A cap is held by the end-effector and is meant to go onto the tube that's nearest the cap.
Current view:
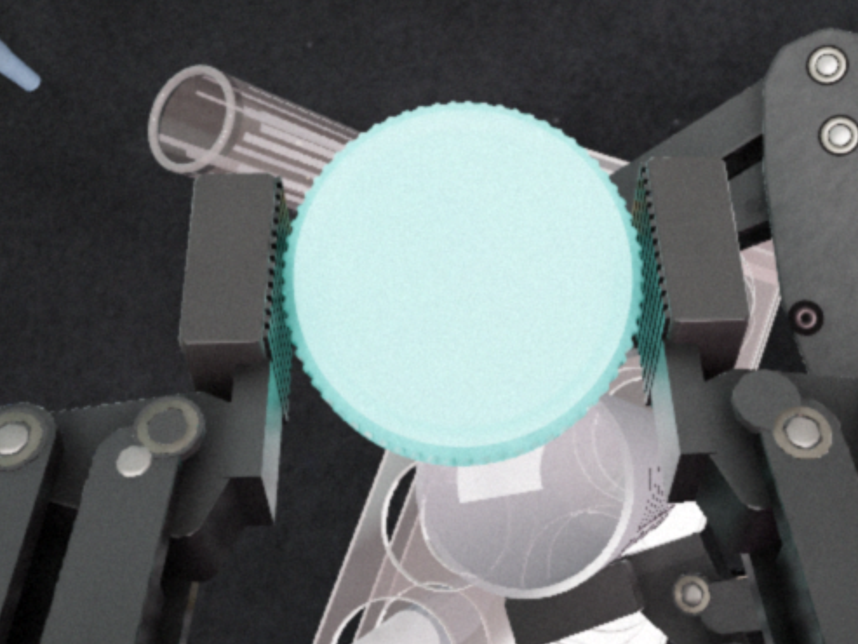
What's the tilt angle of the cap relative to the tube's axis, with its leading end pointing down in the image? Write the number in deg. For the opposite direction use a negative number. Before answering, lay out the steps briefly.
Leading end at (463, 291)
10 mm back along its center line: (463, 278)
If it were straight, that would be at (438, 278)
The difference has a component of 0.4 px down in the image
At about 10.65 px/mm, that's 0.4 / 10.65 = 0.0 mm
Its tail end leans asin(0.0 / 10) = 0° that way
Final answer: 0
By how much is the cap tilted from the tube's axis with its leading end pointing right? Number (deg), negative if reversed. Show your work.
Leading end at (463, 291)
10 mm back along its center line: (463, 278)
If it were straight, that would be at (438, 278)
The difference has a component of 24.4 px right
At about 10.41 px/mm, that's 24.4 / 10.41 = 2.3 mm
Its tail end leans asin(2.3 / 10) = 13° that way, so its leading end points left
Final answer: -13
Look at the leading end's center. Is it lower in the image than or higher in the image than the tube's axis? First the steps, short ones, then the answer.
Leading end at (463, 291), tube at (522, 481)
Gap along the axis ≈ 36.7 mm
Pushed straight on, it lands at (528, 327)
Its miss has a component of 153.5 px up in the image
Scale that way ≈ 8.01 px/mm
Offset = 153.5 / 8.01 = 19.2 mm
Final answer: higher
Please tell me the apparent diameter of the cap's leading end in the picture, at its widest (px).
339 px
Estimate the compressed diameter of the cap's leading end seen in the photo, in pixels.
335 px
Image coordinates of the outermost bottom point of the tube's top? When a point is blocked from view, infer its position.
(522, 600)
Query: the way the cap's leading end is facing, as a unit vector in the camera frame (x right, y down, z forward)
[-0.05, 0.23, 0.97]
